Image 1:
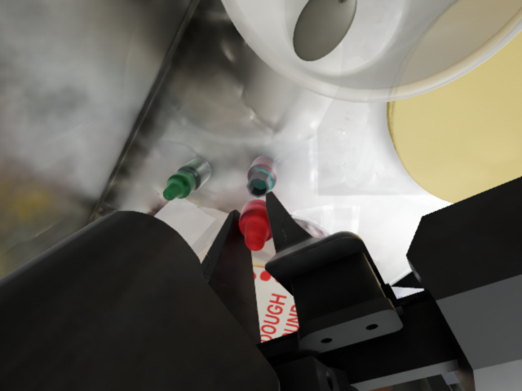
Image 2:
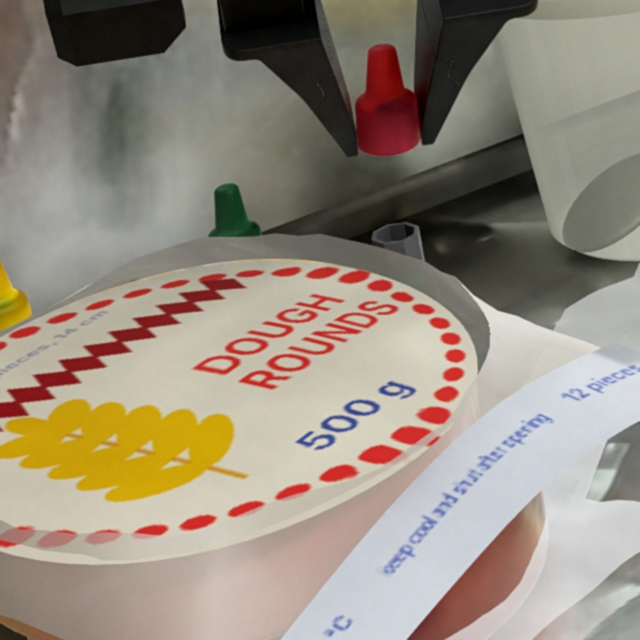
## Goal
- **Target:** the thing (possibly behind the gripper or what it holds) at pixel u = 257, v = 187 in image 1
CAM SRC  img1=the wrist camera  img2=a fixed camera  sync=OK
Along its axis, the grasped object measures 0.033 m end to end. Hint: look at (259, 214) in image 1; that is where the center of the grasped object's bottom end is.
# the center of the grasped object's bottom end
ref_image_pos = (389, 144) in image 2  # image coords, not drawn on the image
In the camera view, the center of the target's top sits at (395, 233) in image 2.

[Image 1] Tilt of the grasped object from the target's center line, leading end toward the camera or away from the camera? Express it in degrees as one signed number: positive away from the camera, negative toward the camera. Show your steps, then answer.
If it were straight, the grasped object would be seen about 28° from end-on
It's seen about 26° from end-on
Its tail end leans 28 - 26 = 2° toward the camera, so its leading end points away from the camera
=> 2
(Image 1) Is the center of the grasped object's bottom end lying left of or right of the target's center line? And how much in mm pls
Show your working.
Leading end at (259, 214), target at (257, 187)
Gap along the axis ≈ 34.7 mm
Pushed straight on, it lands at (266, 193)
Its miss has a component of 10.2 px right
Scale that way ≈ 1.36 px/mm
Offset = 10.2 / 1.36 = 7.5 mm
=> right, 7.5 mm
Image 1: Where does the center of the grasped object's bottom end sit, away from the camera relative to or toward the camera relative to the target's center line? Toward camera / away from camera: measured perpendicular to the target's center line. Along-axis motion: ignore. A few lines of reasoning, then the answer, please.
Image 1: leading end at (259, 214), target at (257, 187)
Image 2: leading end at (389, 144), target at (395, 233)
Let g be the gap along the axis, d the offset away from image 1's camera, and s the offset to the right in image 1
s ≈ 7.5 mm
In image 1 it looks 14.9 mm out along the axis: 0.38 g + 0.92 d - 0.05 s = 14.9
In image 2 it looks 28.8 mm out along the axis: 0.91 g - 0.27 d - 0.31 s = 28.8
Solving: g = 34.9 mm, d = 2.2 mm
=> away
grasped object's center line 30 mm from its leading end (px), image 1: (253, 240)
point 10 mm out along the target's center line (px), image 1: (255, 192)
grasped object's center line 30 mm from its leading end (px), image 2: (379, 57)
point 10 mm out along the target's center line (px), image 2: (390, 206)
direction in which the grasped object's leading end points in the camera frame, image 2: [0.13, 0.88, 0.45]
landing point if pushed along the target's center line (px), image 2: (406, 239)
